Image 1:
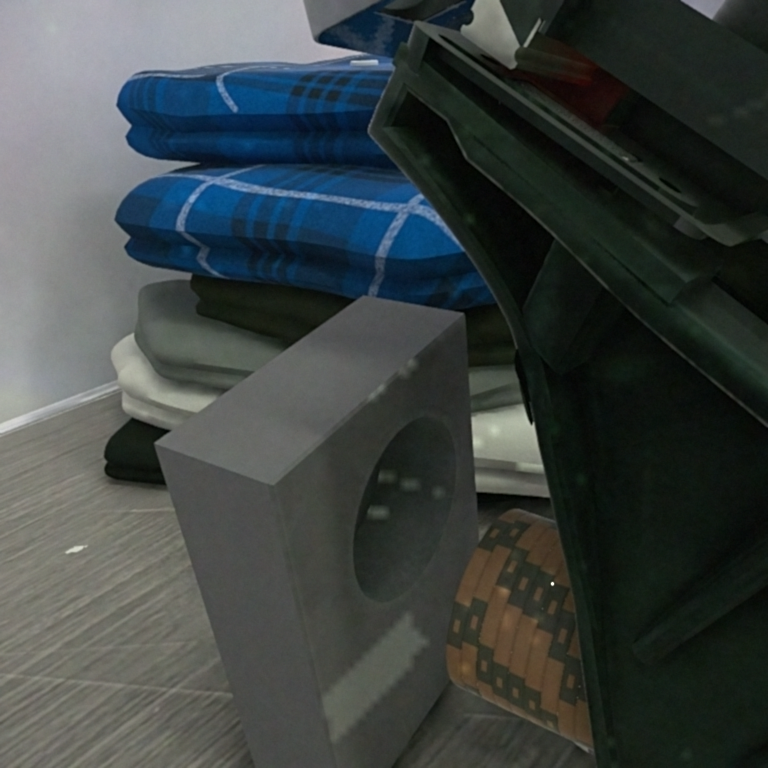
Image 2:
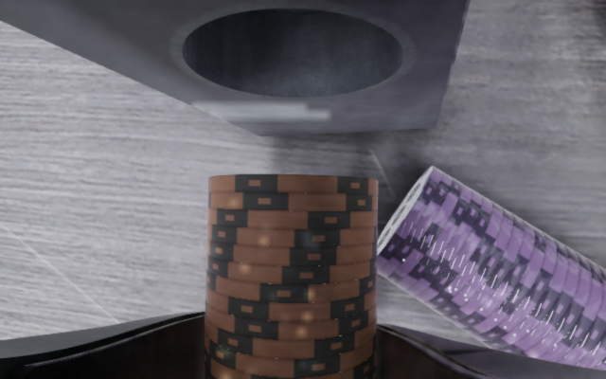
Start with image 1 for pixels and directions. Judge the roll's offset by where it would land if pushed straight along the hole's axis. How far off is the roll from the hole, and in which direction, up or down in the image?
12 mm down
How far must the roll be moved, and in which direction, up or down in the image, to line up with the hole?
12 mm up
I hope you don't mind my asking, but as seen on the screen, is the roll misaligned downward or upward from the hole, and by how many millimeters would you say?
Downward, 12 mm
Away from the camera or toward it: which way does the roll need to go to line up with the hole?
toward
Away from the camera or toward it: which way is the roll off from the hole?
away
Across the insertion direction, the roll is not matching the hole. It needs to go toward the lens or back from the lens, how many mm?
Toward the lens, 7 mm.
